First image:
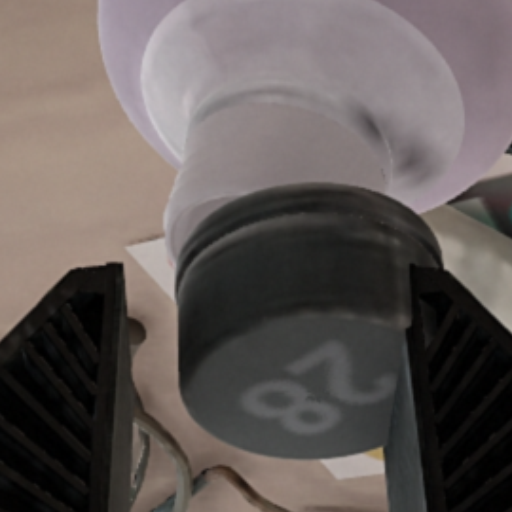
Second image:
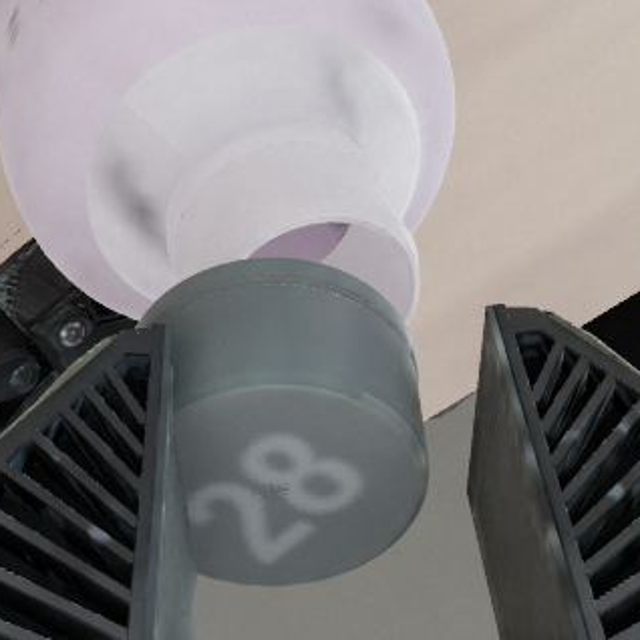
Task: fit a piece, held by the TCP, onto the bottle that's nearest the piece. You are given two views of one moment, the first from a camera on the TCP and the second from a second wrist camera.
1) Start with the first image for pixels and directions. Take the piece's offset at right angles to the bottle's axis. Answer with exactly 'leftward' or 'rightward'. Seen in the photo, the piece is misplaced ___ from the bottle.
rightward
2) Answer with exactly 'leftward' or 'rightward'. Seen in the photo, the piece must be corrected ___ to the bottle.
leftward
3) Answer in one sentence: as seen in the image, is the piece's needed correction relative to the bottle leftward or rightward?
Its needed correction is leftward.
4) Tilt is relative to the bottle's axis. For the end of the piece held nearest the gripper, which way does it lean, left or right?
right
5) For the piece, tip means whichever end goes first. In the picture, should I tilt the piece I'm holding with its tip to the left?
No
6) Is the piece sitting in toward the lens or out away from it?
in
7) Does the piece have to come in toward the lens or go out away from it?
out
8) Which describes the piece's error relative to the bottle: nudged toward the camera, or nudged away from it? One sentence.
It's nudged toward the camera.
